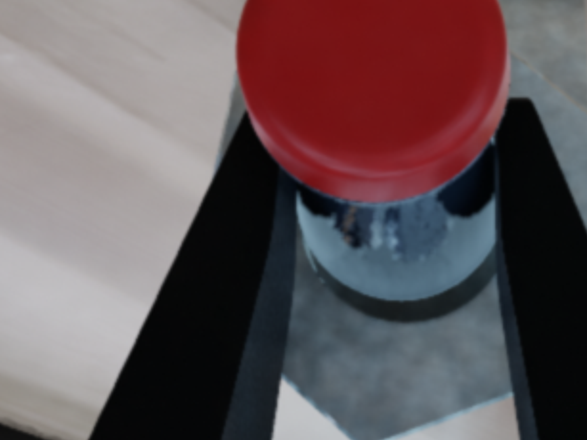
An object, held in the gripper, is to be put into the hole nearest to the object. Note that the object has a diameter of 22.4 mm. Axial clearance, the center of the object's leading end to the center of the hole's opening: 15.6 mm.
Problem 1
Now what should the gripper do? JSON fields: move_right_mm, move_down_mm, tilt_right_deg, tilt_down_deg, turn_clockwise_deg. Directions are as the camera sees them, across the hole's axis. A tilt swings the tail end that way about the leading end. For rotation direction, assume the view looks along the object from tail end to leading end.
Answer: {"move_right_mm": 0.3, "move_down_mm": -0.1, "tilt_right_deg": 1, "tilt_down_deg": 1, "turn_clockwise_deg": 0}
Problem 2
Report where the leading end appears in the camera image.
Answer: (401, 196)
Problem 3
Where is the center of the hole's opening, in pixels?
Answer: (405, 213)
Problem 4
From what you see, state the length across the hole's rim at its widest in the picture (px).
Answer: 213
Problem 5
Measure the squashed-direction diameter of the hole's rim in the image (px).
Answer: 211
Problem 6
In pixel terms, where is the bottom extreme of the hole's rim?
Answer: (406, 322)
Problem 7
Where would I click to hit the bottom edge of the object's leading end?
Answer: (401, 301)
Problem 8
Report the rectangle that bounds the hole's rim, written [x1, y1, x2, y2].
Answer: [300, 110, 511, 321]
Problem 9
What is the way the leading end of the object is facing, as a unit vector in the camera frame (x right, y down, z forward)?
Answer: [0.05, 0.29, 0.96]
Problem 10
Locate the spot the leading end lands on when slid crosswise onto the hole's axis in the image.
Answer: (404, 195)
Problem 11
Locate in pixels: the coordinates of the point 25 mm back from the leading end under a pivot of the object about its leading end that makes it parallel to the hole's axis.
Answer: (397, 158)
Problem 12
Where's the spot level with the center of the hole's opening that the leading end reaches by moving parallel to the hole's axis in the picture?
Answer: (403, 214)
